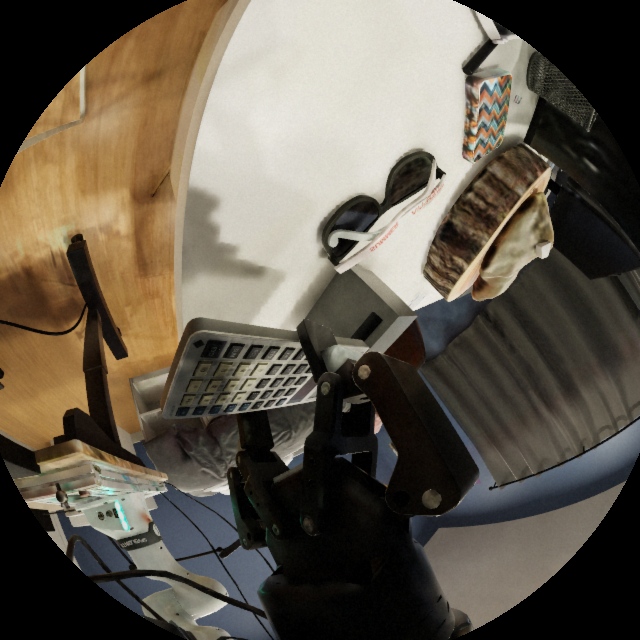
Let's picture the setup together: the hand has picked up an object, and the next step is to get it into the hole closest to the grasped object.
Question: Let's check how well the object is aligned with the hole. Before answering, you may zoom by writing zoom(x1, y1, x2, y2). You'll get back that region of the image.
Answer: zoom(130, 200, 430, 500)
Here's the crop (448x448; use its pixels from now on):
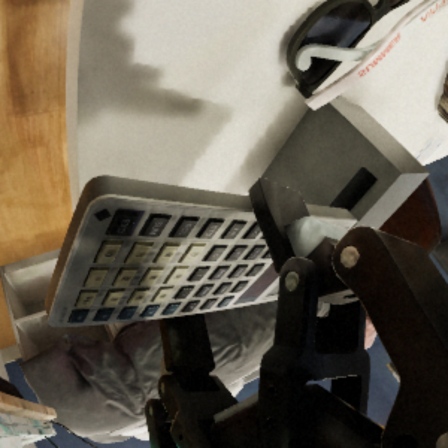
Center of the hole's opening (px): [335, 213]
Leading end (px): [310, 257]
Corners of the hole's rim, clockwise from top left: [363, 164], [377, 179], [309, 256], [298, 241]
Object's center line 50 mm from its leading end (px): [247, 261]
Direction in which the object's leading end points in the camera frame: [0.62, 0.13, 0.77]
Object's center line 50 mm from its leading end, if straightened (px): [247, 278]
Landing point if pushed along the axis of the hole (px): [343, 245]
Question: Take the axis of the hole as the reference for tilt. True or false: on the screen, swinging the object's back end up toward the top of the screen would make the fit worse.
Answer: True
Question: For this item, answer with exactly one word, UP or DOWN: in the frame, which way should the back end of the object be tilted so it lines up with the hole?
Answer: DOWN
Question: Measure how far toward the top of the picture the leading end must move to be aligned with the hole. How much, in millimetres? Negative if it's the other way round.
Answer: 21.3
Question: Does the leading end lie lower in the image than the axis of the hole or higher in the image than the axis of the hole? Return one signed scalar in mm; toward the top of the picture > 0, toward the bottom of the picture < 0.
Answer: -21.3
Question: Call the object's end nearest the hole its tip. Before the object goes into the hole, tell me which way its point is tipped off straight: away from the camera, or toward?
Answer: Away
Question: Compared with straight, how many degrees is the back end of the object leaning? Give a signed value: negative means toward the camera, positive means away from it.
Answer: -3°
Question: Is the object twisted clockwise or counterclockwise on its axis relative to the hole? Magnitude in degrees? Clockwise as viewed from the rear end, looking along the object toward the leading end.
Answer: Counterclockwise, 1°
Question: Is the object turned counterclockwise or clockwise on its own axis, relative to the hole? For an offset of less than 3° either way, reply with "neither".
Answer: neither
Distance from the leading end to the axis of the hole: 21.3 mm
